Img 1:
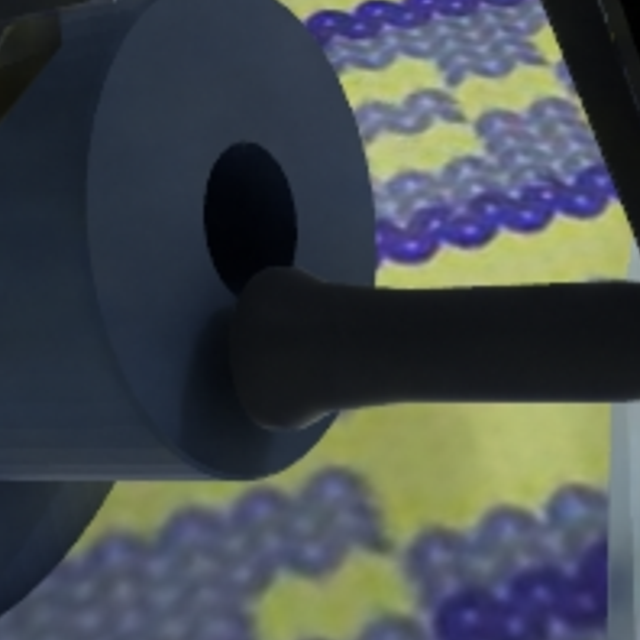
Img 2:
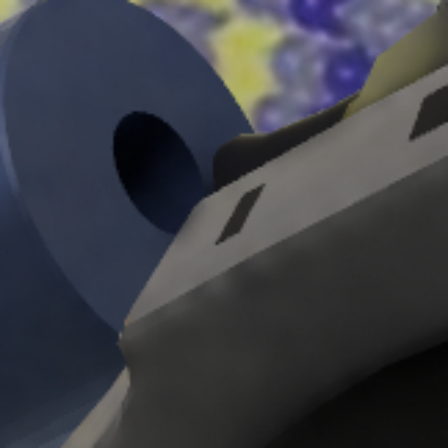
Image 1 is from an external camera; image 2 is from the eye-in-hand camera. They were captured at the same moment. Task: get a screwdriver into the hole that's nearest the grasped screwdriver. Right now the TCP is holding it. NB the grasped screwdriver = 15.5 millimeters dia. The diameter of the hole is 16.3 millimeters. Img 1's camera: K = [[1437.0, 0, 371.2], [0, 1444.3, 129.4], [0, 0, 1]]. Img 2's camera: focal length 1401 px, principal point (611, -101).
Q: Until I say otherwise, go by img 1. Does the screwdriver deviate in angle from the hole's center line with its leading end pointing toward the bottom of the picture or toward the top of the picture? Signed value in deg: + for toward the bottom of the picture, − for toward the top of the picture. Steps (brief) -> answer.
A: Leading end at (268, 348)
30 mm back along its center line: (555, 342)
If it were straight, that would be at (551, 334)
The difference has a component of 9.0 px toward the bottom of the picture
At about 11.57 px/mm, that's 9.0 / 11.57 = 0.8 mm
Its rear end leans asin(0.8 / 30) = 2° that way, so its leading end points toward the top of the picture
Answer: -2
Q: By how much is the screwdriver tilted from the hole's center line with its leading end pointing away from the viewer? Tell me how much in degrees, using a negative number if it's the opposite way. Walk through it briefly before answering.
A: If it were straight, the screwdriver would be seen about 56° from end-on
It's seen about 57° from end-on
Its rear end leans 57 - 56 = 1° away from the viewer, so its leading end points toward the viewer
Answer: -1
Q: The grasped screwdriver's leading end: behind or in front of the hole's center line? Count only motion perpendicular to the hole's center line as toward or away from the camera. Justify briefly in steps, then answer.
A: Img 1: leading end at (268, 348), hole at (252, 222)
Img 2: leading end at (247, 199), hole at (160, 172)
Let g be the gap along the axis, d the offset away from img 1's camera, and s the offset downward in img 1
s ≈ 12.5 mm
In img 1 it looks 0.4 mm out along the axis: 0.82 g + 0.57 d - 0.03 s = 0.4
In img 2 it looks 8.5 mm across the axis (down is positive): -0.88 d + 0.47 s = 8.5
Solving: g = 3.0 mm, d = -3.0 mm
Answer: in front
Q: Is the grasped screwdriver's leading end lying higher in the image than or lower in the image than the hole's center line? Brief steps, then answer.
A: Leading end at (268, 348), hole at (252, 222)
Gap along the axis ≈ 3.0 mm
Pushed straight in, it lands at (243, 349)
Its miss has a component of 126.3 px toward the bottom of the picture
Scale that way ≈ 10.07 px/mm
Offset = 126.3 / 10.07 = 12.5 mm
Answer: lower
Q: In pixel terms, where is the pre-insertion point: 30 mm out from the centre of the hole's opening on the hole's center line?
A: (522, 194)
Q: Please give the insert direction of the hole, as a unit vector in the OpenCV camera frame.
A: [-0.86, 0.12, 0.50]
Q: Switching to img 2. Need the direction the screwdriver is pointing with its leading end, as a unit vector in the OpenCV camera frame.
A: [-0.86, 0.49, 0.17]
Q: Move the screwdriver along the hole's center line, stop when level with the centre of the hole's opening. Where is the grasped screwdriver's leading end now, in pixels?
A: (229, 209)
